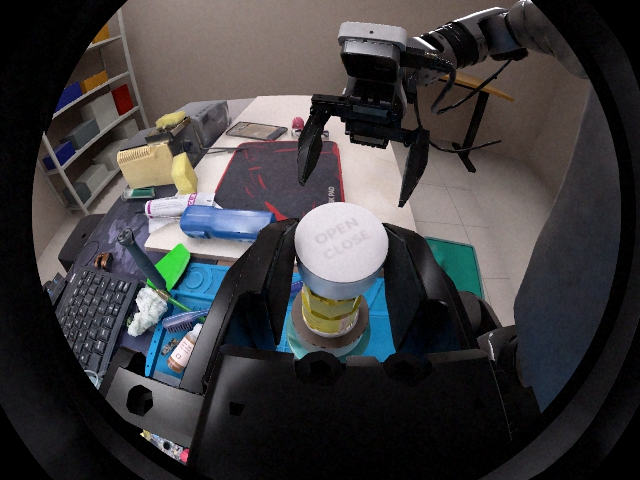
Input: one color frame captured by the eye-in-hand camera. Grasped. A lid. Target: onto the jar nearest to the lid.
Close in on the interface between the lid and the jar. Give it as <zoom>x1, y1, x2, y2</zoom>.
<zoom>260, 170, 430, 340</zoom>
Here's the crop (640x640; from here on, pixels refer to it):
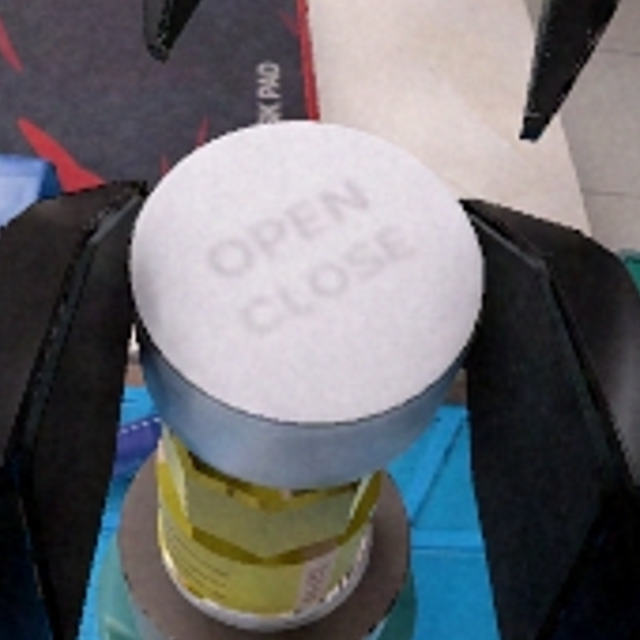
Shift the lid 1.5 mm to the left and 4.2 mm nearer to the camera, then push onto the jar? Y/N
No. That move goes the wrong way. Tilt the lid's upper end 9 deg further from the camera, pivoting on its bottom. Move the lid 1.5 mm to the left and 4.2 mm further from the camera. Then guide it straight on.
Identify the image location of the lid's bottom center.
[296, 340]
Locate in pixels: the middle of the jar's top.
[275, 410]
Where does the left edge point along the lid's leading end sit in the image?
[141, 321]
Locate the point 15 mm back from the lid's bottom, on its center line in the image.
[307, 268]
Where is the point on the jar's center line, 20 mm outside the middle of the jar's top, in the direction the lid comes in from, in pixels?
[285, 317]
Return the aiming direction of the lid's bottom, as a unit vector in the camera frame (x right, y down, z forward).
[0.00, 0.53, 0.85]
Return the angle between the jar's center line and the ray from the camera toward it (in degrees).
32 deg
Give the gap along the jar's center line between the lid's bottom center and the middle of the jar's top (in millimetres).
21.7 mm
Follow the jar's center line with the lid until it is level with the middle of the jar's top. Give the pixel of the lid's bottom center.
[283, 439]
